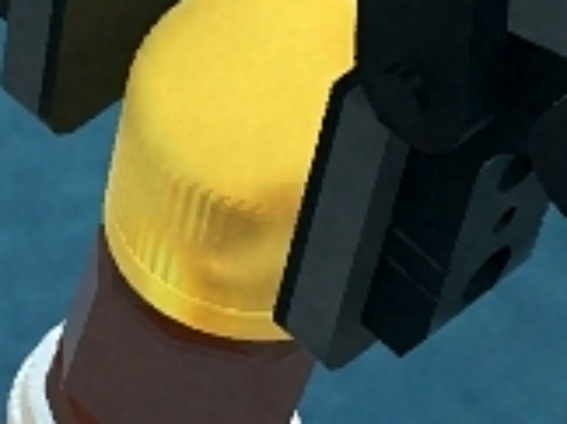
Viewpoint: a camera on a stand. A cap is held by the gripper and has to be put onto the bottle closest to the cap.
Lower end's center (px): (248, 217)
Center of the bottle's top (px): (214, 279)
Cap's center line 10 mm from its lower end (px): (262, 150)
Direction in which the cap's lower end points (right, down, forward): [-0.08, 0.57, 0.82]
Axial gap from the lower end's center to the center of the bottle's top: 0.0067 m
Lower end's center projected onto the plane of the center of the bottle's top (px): (228, 269)
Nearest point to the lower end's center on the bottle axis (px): (234, 228)
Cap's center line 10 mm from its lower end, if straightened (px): (279, 138)

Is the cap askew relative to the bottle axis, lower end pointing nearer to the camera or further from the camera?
Further

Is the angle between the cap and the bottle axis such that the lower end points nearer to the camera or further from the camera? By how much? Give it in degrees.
13.5° further

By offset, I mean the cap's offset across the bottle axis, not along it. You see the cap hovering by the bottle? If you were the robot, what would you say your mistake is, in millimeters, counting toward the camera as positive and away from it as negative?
-2.3 mm

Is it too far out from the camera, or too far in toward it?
Too far out from the camera, 2.3 mm.

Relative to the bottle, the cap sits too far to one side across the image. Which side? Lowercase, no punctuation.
right

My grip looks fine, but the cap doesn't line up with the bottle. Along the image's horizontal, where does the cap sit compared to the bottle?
To the right of it.

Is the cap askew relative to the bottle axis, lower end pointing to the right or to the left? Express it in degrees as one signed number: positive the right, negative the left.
+5.8

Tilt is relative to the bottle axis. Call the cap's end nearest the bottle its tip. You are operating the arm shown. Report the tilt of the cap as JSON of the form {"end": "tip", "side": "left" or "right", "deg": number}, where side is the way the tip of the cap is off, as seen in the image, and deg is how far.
{"end": "tip", "side": "right", "deg": 5.8}
